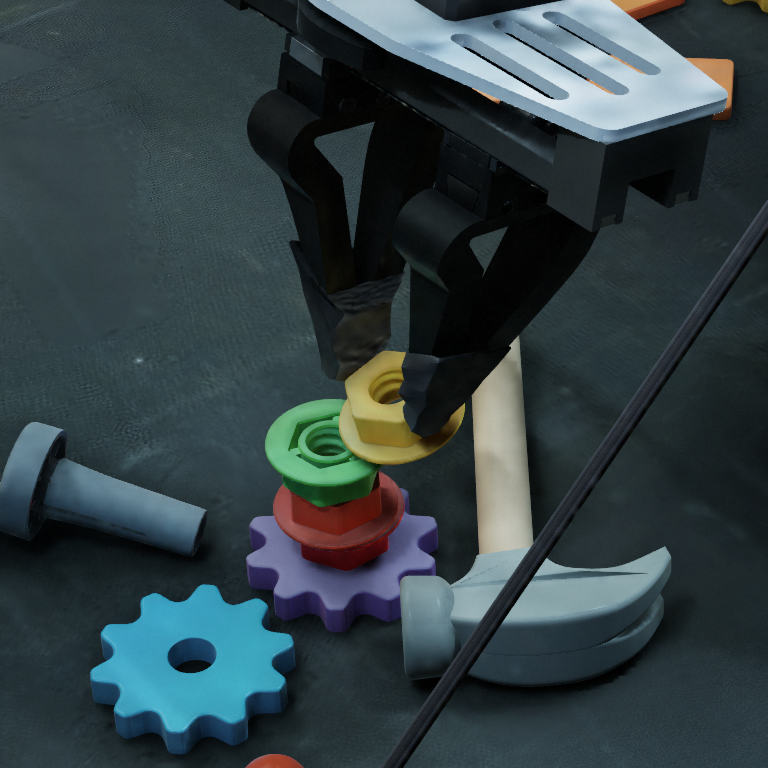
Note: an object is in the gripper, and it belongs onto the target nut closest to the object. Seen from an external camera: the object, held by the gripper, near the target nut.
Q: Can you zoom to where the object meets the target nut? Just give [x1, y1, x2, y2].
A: [200, 170, 650, 620]
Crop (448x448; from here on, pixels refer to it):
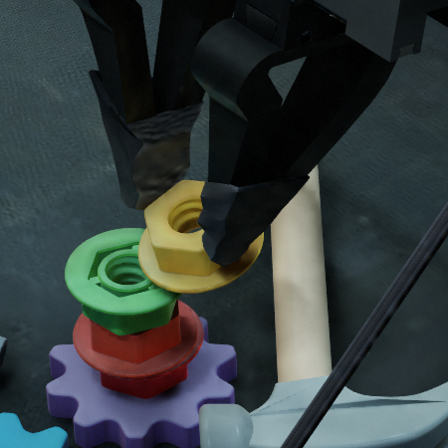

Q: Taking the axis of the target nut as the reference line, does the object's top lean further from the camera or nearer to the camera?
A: Nearer

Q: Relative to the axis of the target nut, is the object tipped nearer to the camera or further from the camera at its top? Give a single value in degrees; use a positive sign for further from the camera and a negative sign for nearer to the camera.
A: -6

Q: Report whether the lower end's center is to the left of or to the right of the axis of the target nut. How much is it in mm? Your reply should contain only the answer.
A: 19.9 mm right

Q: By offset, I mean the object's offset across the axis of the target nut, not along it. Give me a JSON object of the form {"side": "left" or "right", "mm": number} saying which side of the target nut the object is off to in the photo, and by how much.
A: {"side": "right", "mm": 19.9}

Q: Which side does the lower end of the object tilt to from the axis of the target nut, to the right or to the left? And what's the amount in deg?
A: 11 deg right
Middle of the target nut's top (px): [128, 268]
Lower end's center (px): [201, 245]
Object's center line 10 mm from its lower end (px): [193, 221]
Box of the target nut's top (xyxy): [64, 226, 192, 311]
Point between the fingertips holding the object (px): [190, 239]
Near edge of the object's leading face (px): [206, 293]
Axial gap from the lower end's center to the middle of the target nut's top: 6.6 mm
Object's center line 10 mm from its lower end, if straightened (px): [200, 217]
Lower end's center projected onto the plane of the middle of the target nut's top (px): [202, 264]
